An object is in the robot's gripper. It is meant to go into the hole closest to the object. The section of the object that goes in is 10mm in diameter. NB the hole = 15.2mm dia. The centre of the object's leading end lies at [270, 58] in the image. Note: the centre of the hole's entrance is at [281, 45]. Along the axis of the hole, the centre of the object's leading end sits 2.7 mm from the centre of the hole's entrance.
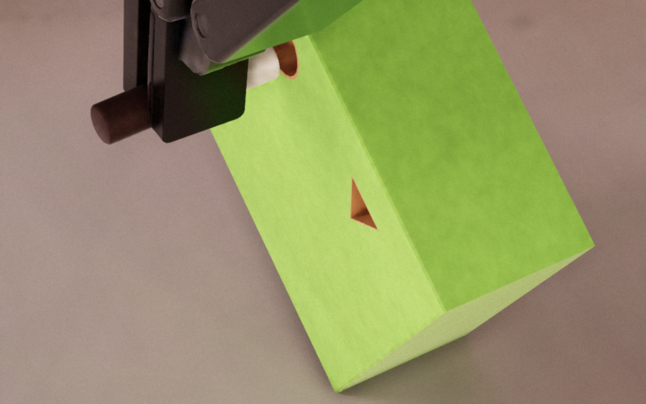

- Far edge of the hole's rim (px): [269, 49]
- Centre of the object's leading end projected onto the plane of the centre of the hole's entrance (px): [280, 54]
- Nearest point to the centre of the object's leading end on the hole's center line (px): [270, 49]
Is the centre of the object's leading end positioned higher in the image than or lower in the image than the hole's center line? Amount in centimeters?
Lower, 0.2 cm
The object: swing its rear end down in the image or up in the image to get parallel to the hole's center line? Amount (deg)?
0°
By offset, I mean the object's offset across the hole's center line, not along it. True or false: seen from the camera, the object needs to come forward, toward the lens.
True
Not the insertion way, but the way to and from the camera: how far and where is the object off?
2 mm too far from the camera
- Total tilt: 1°
